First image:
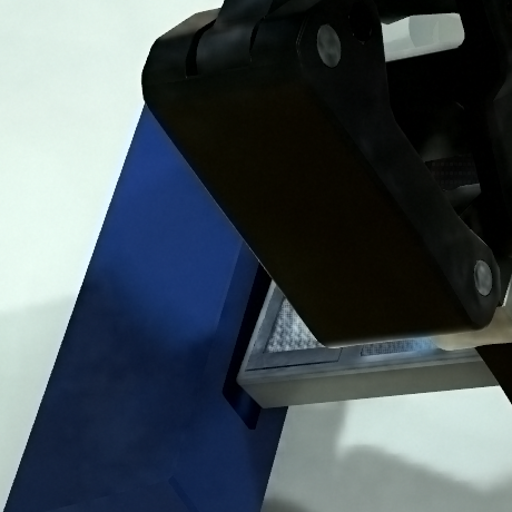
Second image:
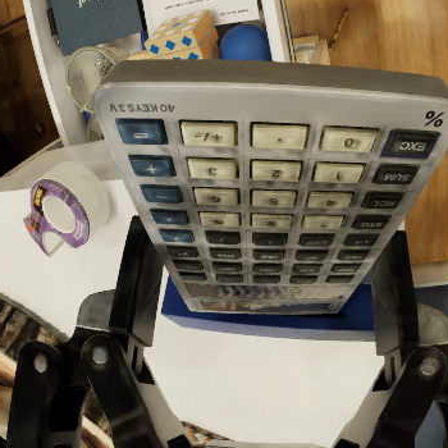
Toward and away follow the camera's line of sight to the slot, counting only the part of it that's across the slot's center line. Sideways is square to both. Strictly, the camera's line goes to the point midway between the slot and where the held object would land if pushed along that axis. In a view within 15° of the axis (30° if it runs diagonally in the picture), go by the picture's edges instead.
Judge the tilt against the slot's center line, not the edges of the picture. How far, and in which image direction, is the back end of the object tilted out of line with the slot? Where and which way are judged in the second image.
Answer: 9° to the right

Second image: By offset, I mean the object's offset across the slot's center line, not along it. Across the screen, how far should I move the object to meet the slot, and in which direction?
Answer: 5 mm to the right

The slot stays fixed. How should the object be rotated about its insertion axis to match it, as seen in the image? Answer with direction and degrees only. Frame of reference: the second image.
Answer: clockwise 6 degrees
